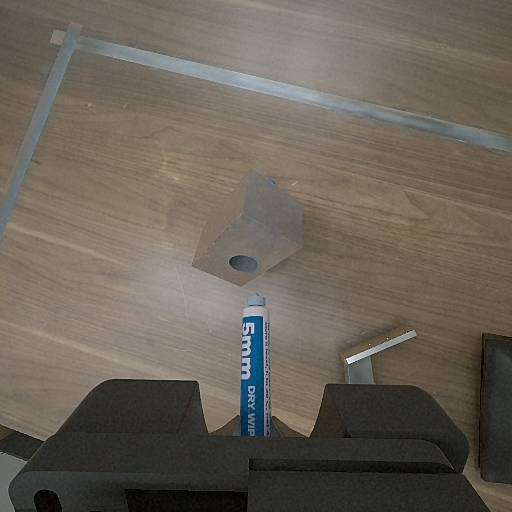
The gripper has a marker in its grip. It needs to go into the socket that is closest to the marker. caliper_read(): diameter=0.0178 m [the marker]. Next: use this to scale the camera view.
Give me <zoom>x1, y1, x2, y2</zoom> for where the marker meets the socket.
<zoom>170, 200, 370, 400</zoom>
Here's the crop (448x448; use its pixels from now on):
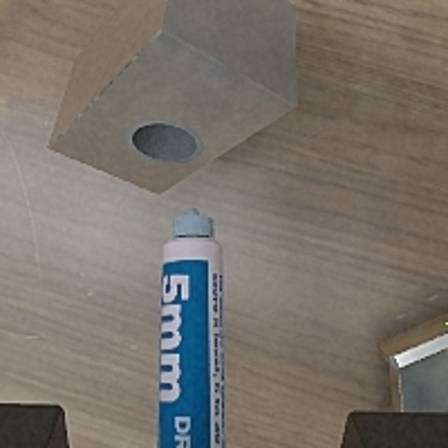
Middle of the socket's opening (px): (164, 143)
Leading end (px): (192, 207)
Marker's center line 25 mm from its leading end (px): (192, 291)
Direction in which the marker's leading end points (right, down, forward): [0.00, -0.90, 0.43]
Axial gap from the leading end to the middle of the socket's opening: 22 mm
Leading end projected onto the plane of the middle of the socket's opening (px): (199, 148)
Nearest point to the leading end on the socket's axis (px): (154, 202)
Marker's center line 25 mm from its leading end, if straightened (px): (183, 287)

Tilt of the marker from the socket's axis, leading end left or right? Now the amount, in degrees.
7 deg left

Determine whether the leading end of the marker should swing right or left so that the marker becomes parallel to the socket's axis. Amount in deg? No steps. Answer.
7 deg right

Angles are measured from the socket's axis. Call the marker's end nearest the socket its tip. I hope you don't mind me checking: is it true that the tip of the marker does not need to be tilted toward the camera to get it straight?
Yes

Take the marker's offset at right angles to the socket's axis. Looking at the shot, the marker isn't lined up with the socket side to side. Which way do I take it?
Left

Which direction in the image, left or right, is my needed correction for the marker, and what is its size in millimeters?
Left, 12 mm
